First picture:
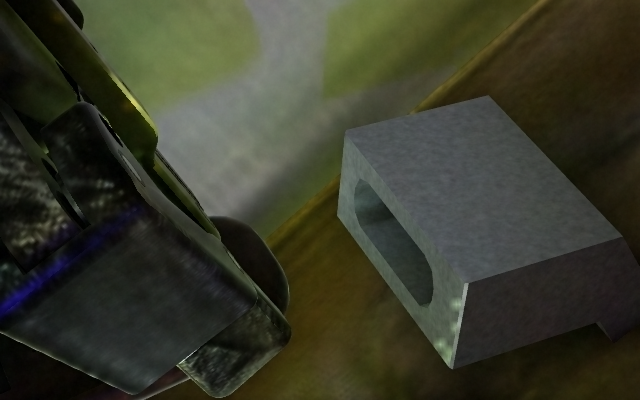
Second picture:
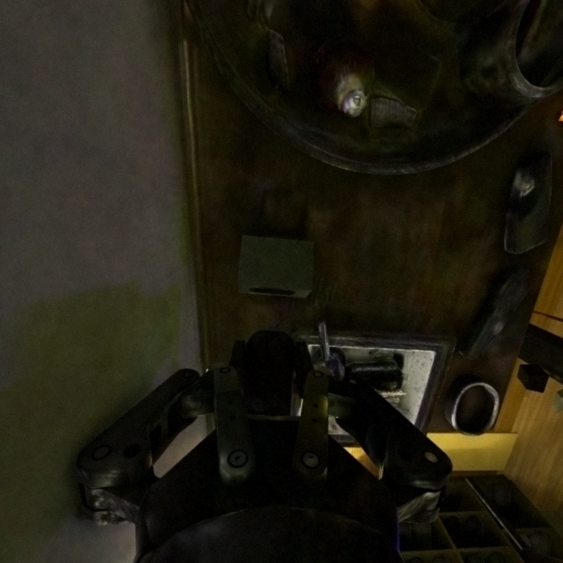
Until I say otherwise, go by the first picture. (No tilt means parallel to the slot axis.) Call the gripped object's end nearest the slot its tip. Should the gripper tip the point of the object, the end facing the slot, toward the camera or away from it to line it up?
Away from it
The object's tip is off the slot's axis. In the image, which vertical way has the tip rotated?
Up
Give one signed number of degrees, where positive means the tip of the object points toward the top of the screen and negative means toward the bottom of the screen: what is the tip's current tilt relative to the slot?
8
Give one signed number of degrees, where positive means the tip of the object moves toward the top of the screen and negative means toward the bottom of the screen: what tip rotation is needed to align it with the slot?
-8
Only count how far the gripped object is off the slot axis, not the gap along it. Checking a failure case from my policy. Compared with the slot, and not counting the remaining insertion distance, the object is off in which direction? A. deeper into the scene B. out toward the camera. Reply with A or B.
B
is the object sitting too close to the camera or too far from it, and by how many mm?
too close to the camera, 5.9 mm
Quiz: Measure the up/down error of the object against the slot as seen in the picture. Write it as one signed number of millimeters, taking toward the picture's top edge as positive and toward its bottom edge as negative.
+3.5 mm
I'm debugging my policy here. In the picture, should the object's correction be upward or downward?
Downward
